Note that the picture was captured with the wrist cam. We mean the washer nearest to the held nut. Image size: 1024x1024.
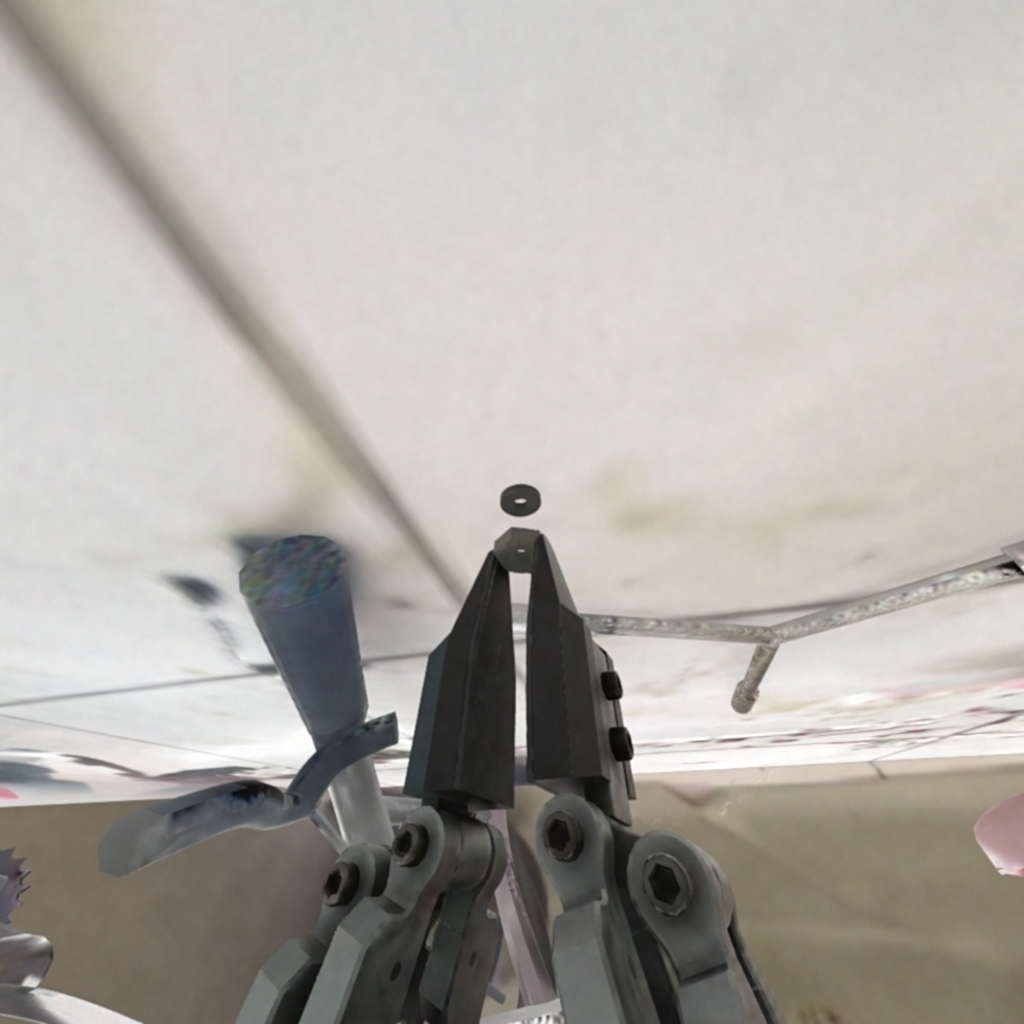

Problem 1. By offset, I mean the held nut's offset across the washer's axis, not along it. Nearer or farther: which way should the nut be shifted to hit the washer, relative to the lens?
Nearer

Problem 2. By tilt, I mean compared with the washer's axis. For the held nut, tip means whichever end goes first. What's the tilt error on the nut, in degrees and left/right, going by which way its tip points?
3° right

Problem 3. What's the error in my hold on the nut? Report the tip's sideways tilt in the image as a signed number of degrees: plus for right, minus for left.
3°

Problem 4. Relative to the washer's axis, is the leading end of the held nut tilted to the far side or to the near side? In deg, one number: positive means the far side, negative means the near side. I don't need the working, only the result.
7

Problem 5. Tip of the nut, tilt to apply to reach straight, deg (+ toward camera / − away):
7°
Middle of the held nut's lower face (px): (521, 542)
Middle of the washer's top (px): (520, 504)
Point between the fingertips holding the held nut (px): (521, 543)
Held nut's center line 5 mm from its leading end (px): (521, 555)
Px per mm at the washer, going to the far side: 2.1
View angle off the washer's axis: 48°
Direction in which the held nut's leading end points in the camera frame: [0.04, -0.68, 0.73]
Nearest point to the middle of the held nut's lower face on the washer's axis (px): (522, 536)
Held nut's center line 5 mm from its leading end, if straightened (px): (522, 556)
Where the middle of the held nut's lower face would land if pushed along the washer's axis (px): (520, 510)
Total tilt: 7°
